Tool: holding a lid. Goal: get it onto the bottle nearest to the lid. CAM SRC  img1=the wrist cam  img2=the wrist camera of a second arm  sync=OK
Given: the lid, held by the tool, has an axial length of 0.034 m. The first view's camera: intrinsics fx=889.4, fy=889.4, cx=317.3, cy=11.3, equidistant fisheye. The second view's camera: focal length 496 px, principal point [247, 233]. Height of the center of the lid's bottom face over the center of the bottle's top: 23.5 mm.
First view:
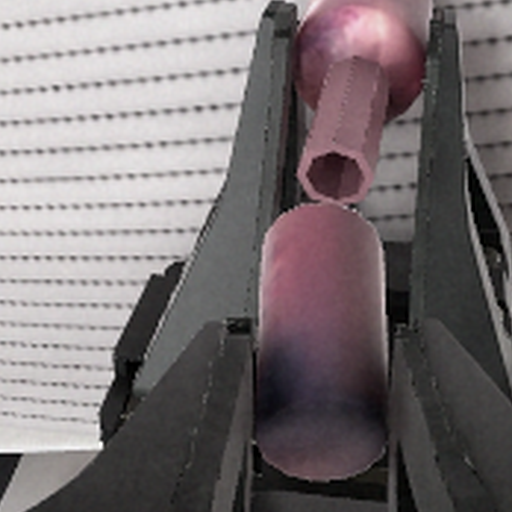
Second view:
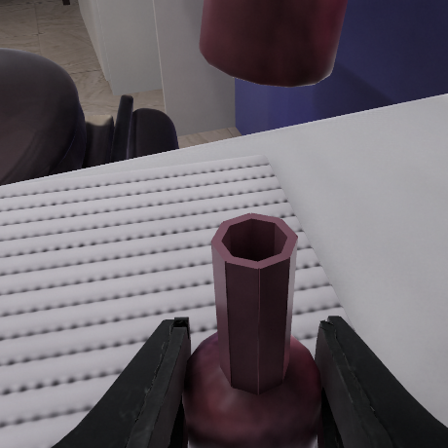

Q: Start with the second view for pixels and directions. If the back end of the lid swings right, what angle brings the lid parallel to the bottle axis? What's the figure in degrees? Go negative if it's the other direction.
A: -8
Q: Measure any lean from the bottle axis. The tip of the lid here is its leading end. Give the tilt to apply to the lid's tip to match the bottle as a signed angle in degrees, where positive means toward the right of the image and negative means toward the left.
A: +8°
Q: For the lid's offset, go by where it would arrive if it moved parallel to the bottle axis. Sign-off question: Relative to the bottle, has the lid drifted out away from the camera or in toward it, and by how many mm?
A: Out away from the camera, 4.8 mm
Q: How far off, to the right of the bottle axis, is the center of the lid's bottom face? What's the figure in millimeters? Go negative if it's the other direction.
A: 0.9
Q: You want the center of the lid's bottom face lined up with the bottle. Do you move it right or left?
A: Left
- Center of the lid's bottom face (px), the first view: [322, 248]
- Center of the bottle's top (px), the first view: [335, 176]
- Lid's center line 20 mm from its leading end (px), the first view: [321, 354]
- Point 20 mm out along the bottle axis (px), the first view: [317, 258]
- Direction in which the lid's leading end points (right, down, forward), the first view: [0.01, -0.39, 0.92]
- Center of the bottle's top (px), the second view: [254, 238]
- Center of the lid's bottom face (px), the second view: [265, 63]
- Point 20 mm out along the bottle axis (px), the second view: [256, 108]
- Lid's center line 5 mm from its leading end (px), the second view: [272, 19]
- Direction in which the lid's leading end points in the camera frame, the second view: [-0.14, 0.78, 0.60]
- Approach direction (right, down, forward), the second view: [0.00, 0.77, 0.64]
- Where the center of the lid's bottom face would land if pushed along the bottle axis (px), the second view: [261, 218]
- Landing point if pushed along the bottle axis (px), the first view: [343, 152]
